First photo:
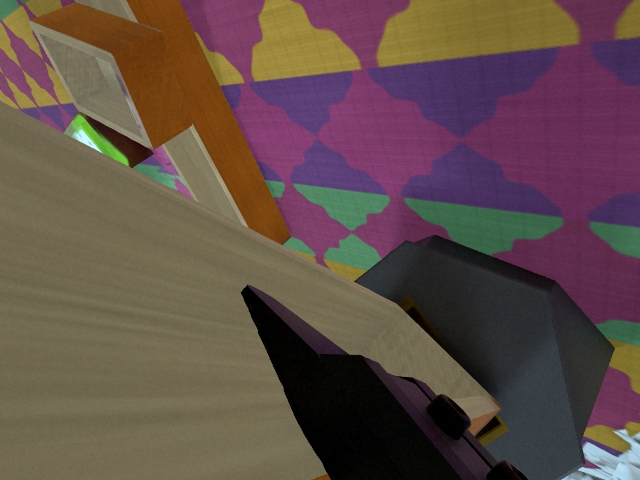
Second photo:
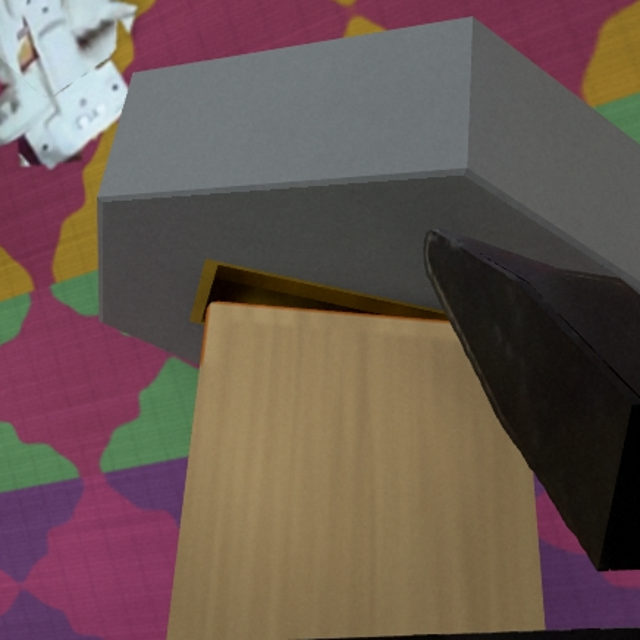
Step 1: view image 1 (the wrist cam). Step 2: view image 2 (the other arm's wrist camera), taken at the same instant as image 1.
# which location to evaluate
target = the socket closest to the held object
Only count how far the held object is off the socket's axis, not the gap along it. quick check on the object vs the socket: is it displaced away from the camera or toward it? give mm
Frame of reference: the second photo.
away from the camera, 1.2 mm
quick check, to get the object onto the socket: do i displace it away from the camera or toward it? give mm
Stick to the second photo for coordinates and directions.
toward the camera, 1.2 mm
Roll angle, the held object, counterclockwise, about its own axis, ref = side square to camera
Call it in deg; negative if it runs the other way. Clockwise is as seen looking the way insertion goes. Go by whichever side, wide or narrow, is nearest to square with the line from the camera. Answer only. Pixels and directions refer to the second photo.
-4.2
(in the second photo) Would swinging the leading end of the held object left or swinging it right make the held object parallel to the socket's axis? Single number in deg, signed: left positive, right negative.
-3.9
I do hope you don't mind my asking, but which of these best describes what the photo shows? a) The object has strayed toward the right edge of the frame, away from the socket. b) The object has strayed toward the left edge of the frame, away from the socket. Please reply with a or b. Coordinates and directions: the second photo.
a
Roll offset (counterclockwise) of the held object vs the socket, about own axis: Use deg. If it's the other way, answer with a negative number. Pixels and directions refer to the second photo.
10.4
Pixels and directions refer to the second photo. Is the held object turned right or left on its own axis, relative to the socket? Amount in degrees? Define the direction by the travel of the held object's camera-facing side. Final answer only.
10.4° left
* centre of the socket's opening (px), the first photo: x=422, y=379
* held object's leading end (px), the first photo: x=421, y=376
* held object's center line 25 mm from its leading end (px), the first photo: x=407, y=375
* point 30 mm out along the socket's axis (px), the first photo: x=409, y=382
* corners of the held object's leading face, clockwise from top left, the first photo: x=397, y=304, x=502, y=406, x=449, y=461, x=353, y=351
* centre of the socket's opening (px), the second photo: x=349, y=326
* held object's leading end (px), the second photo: x=352, y=341
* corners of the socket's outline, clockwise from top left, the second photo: x=217, y=264, x=527, y=332, x=463, y=380, x=200, y=321
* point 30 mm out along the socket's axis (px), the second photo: x=337, y=434
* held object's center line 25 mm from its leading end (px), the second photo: x=349, y=432
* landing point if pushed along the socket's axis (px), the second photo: x=353, y=328
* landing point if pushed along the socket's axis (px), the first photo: x=422, y=376
